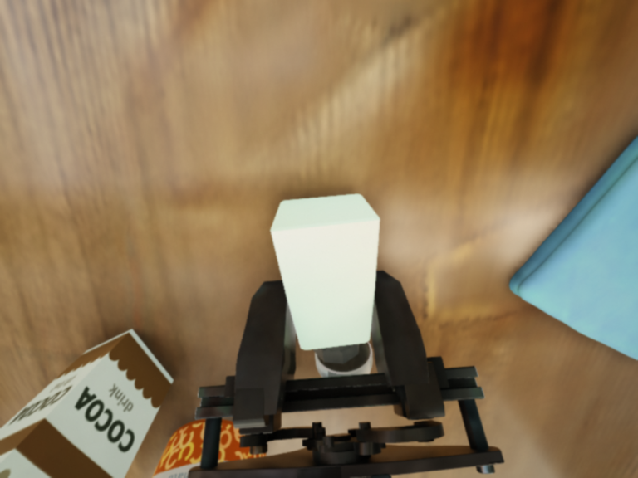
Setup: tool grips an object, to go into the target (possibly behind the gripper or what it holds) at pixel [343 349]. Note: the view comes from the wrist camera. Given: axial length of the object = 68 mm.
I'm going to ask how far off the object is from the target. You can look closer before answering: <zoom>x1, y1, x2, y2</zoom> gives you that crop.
<zoom>250, 230, 470, 450</zoom>
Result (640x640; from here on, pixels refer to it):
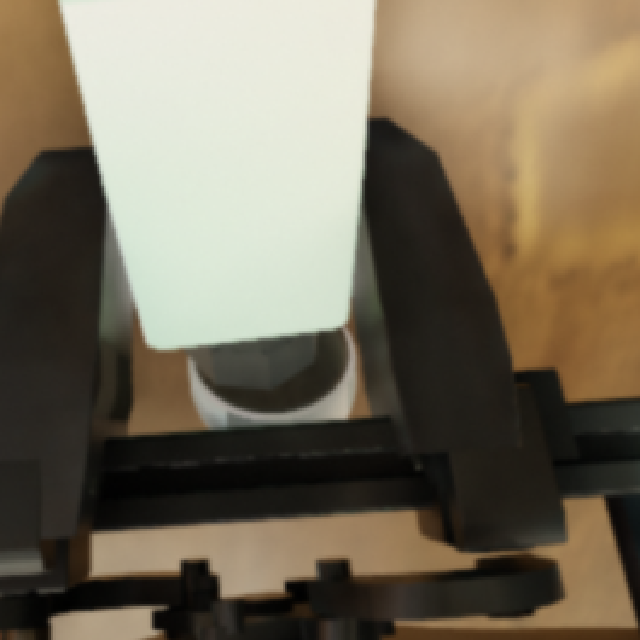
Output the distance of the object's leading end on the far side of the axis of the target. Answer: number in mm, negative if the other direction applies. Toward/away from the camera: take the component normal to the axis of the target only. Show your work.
Leading end at (251, 336), target at (270, 349)
Gap along the axis ≈ 3.4 mm
Pushed straight in, it lands at (253, 352)
Its miss has a component of 2.0 px to the near side
Scale that way ≈ 4.63 px/mm
Offset = 2.0 / 4.63 = 0.4 mm
Answer: -0.4
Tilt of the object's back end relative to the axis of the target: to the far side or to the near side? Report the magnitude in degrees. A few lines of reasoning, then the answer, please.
If it were straight, the object would be seen about 46° from end-on
It's seen about 46° from end-on
Its back end leans 46 - 46 = 0°
Answer: 0 degrees
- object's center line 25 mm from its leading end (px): (241, 209)
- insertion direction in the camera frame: [0.09, 0.92, 0.39]
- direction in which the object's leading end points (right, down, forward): [0.09, 0.91, 0.40]
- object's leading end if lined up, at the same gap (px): (269, 333)
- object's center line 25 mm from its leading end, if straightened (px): (241, 208)
